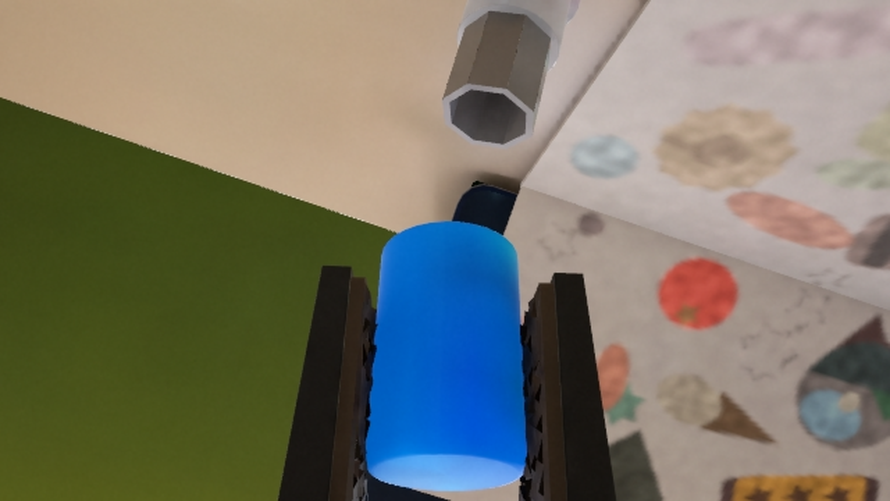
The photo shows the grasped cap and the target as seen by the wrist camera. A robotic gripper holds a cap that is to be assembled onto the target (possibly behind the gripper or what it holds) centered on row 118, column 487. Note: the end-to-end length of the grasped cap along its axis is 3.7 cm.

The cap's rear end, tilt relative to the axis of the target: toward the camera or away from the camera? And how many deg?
6° toward
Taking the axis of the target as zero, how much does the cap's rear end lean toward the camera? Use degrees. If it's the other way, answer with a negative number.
6
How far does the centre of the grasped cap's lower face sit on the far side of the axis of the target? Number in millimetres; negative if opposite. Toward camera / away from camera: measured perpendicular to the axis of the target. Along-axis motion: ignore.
3.2
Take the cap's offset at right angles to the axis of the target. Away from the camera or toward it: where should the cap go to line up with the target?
Toward it
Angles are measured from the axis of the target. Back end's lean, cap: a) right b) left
a
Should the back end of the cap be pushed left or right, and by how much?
Left, 12°
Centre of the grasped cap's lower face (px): (449, 259)
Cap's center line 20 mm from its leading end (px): (447, 365)
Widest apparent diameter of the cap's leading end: 135 px
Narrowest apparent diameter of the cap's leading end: 71 px
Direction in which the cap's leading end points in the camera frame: [0.02, -0.85, 0.53]
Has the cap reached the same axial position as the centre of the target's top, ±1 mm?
No
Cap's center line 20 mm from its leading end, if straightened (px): (420, 365)
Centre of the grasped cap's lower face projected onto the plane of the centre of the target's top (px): (485, 128)
